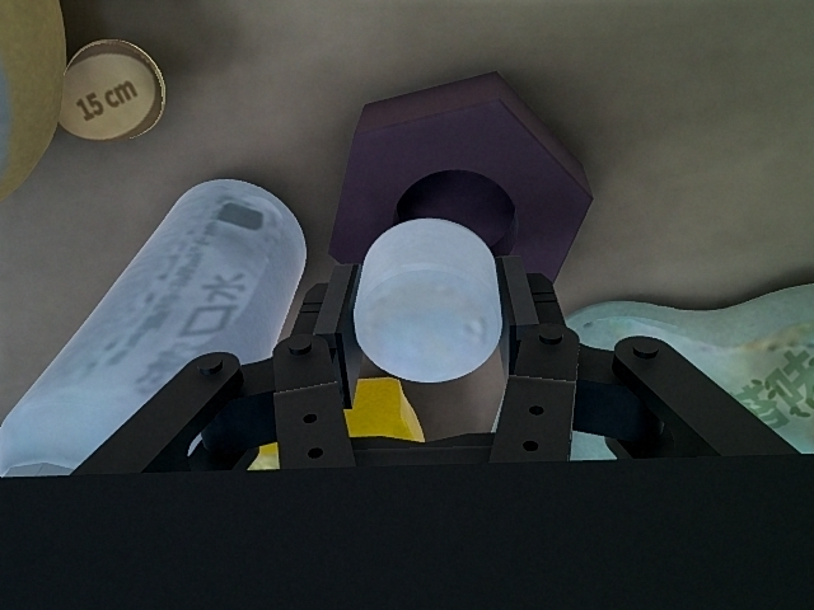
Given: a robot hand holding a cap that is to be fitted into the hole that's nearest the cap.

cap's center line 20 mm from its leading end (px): x=427, y=318
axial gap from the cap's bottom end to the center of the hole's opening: 24.8 mm
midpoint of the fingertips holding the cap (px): x=428, y=300
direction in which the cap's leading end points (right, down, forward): [0.06, -0.58, 0.81]

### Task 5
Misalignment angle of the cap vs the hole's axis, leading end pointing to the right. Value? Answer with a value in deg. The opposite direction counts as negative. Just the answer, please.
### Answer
-1
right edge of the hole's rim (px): x=518, y=231
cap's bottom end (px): x=429, y=275

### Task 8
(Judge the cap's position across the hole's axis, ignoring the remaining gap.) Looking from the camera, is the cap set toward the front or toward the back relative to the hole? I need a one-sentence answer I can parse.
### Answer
It is set toward the back.

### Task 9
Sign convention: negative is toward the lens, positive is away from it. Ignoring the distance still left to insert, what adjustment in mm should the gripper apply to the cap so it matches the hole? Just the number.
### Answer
-1.7
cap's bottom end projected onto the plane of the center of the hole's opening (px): x=433, y=231
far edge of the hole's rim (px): x=451, y=280
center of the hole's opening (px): x=454, y=228

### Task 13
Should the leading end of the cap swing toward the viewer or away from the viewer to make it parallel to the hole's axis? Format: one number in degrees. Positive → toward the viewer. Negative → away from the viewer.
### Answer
0
